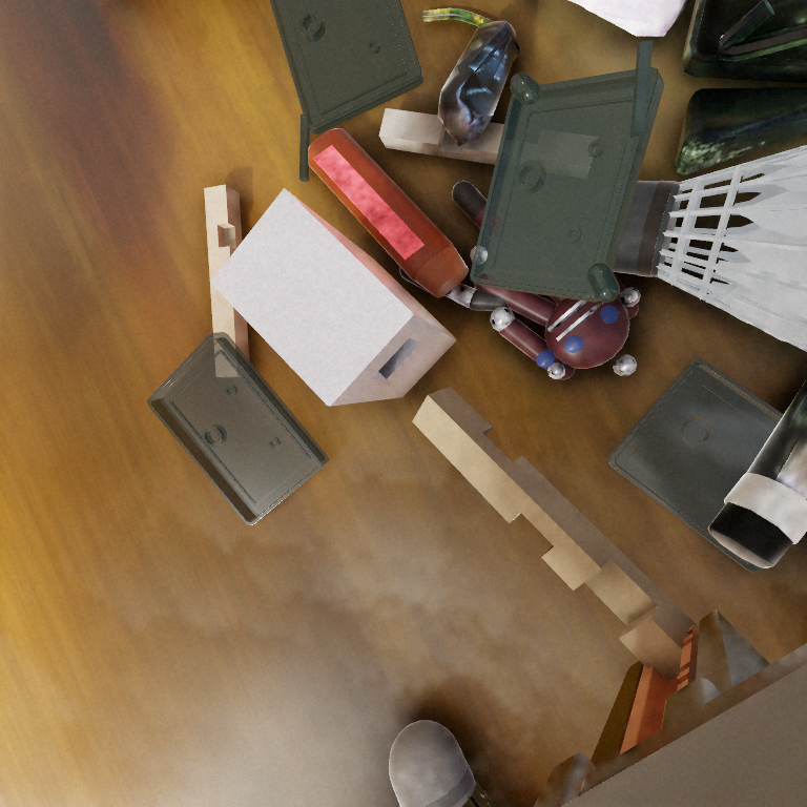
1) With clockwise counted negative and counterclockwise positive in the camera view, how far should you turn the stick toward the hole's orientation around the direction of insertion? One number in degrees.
-29°

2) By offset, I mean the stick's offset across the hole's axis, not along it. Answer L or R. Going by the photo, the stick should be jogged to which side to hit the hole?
R

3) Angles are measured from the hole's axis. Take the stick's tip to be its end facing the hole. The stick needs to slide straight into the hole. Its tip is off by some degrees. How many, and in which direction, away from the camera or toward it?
13 degrees, away from the camera.

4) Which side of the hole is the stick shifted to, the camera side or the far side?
The camera side, 6.1 mm.

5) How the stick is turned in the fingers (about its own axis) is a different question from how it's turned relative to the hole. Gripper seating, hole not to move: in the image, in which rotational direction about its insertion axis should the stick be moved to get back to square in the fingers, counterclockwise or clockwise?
Clockwise

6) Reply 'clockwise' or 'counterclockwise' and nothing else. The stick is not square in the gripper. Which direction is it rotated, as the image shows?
counterclockwise
